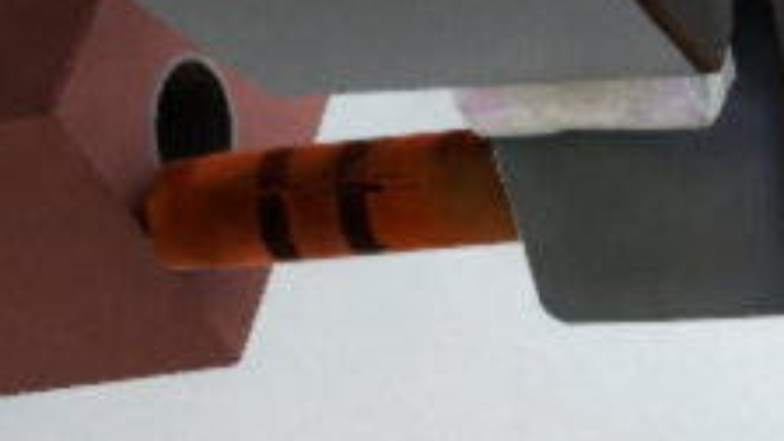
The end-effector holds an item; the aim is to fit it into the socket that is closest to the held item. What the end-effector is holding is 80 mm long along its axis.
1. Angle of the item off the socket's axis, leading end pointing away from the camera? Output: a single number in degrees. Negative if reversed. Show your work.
Leading end at (167, 215)
20 mm back along its center line: (406, 192)
If it were straight, that would be at (390, 180)
The difference has a component of 16.7 px further from the camera
At about 6.35 px/mm, that's 16.7 / 6.35 = 2.6 mm
Its back end leans asin(2.6 / 20) = 7° that way, so its leading end points nearer to the camera
=> -7

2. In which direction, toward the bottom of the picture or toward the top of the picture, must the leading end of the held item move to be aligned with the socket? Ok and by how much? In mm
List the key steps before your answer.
Leading end at (167, 215), socket at (194, 130)
Gap along the axis ≈ 1.0 mm
Pushed straight in, it lands at (156, 217)
Its miss has a component of 79.5 px toward the bottom of the picture
Scale that way ≈ 12.81 px/mm
Offset = 79.5 / 12.81 = 6.2 mm
=> 6.2 mm up

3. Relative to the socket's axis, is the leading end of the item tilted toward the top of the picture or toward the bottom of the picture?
Up

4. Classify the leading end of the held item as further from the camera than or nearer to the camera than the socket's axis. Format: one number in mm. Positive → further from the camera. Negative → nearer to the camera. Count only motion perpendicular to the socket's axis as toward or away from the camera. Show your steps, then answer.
Leading end at (167, 215), socket at (194, 130)
Gap along the axis ≈ 1.0 mm
Pushed straight in, it lands at (156, 217)
Its miss has a component of 53.6 px nearer to the camera
Scale that way ≈ 6.85 px/mm
Offset = 53.6 / 6.85 = 7.8 mm
=> -7.8

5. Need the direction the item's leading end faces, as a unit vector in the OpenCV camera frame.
[-0.95, 0.06, 0.30]

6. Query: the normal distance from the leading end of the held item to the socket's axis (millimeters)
10.0
